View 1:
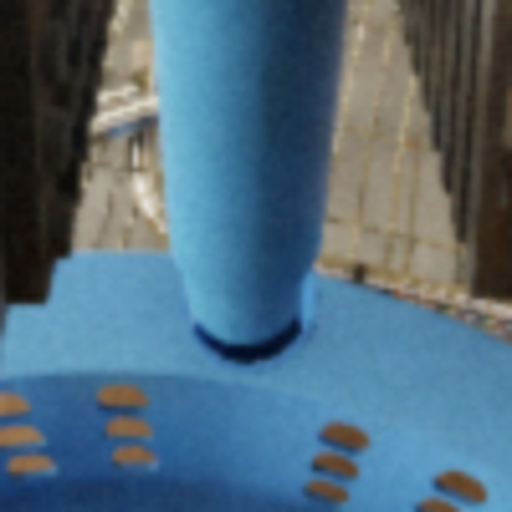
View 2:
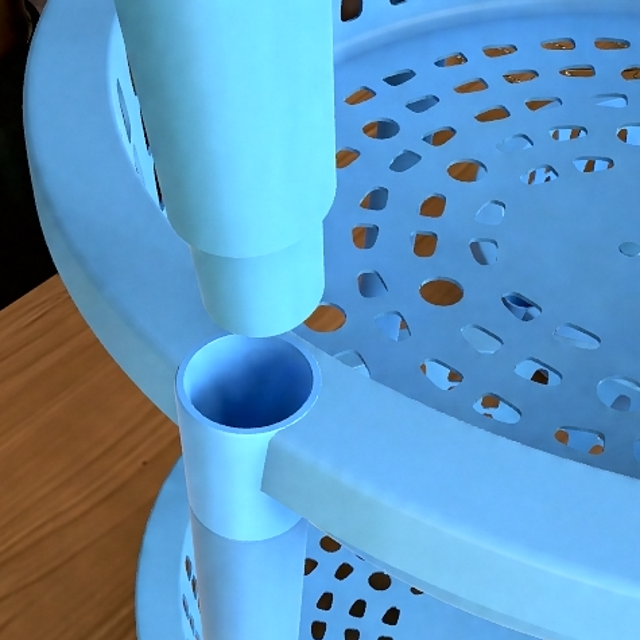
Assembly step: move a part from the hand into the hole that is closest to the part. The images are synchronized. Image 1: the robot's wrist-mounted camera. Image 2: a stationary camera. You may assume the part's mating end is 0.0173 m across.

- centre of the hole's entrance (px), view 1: (249, 297)
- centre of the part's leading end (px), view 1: (244, 287)
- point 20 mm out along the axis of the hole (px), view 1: (250, 261)
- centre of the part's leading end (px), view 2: (262, 290)
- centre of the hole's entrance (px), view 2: (248, 378)
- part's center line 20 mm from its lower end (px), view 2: (248, 183)
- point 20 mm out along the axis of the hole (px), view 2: (247, 278)
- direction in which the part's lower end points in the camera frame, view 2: [0.18, 0.45, 0.87]
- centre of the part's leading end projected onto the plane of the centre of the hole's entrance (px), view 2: (262, 370)
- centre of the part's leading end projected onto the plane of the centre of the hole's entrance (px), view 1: (244, 315)
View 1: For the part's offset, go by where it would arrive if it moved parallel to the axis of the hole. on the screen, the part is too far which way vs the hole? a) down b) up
a
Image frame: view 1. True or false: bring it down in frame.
False
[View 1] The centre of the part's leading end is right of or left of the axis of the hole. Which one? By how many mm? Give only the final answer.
0.8 mm left
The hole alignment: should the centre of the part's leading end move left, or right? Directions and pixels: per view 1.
right
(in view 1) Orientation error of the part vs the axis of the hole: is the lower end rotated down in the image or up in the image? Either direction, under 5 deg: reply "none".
down
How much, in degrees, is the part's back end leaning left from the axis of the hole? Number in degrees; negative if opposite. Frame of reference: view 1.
0
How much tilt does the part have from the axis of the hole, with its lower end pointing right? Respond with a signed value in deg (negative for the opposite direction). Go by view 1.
0
